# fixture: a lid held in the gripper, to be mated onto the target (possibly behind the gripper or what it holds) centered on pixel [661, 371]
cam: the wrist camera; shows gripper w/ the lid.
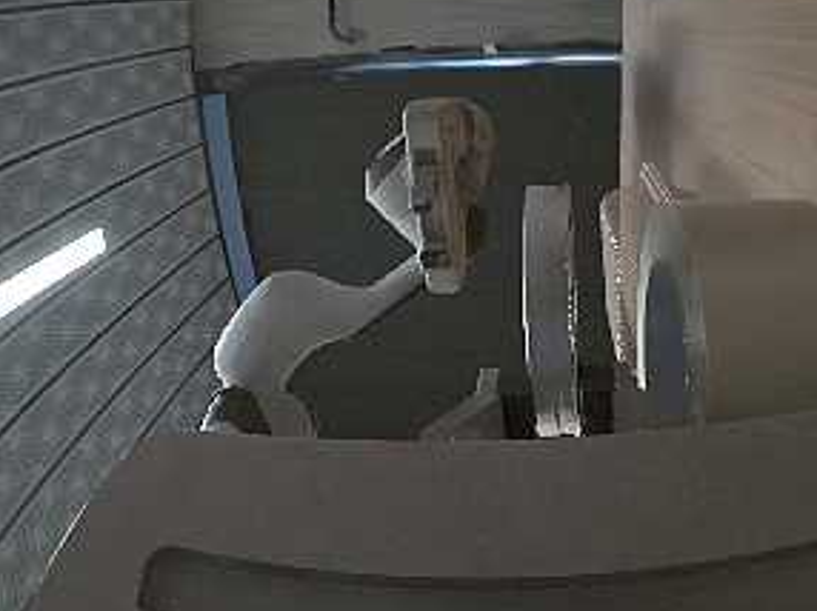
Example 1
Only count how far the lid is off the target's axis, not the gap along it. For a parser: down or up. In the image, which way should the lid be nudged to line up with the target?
down
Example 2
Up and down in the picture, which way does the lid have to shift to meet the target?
Down
